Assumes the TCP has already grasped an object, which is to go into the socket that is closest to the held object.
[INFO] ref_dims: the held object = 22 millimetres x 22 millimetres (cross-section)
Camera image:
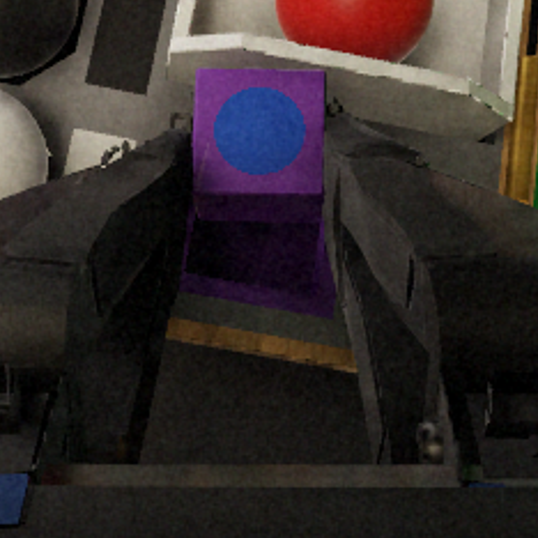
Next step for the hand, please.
Swing the object's back end 8° to the right and 4° toward the bottom of the picture, pivoting on its bottom. Roll it 9° clockwise, as seen from its back end. Move the object 9.5 mm toward the bottom of the picture. Then push it straight in.
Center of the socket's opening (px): [261, 218]
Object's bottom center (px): [260, 163]
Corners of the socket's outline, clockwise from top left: [208, 140], [337, 168], [316, 298], [181, 270]
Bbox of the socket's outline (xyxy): [181, 140, 337, 298]
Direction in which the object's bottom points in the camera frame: [0.02, 0.33, 0.94]
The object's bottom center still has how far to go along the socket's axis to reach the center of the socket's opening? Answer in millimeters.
Hard to tell when looking along the axis: about 2 to 22 mm. A look from the side would help.
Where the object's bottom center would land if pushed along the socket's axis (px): [257, 168]
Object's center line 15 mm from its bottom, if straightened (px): [271, 147]
